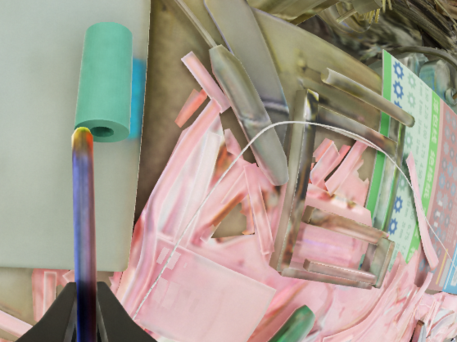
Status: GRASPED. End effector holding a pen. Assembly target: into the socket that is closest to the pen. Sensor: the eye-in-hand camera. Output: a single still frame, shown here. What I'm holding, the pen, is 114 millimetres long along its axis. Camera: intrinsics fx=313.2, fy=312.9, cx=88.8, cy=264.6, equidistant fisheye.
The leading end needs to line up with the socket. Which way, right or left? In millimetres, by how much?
Right, 8 mm
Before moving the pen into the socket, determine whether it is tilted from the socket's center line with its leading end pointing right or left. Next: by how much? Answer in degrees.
Left, 6°
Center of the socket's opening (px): (101, 131)
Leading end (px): (82, 129)
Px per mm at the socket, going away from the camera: 1.0
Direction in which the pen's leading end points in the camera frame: [-0.02, -1.00, 0.00]
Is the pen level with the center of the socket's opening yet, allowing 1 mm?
Yes
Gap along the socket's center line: 1 mm
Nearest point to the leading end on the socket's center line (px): (101, 133)
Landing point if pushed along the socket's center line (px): (82, 127)
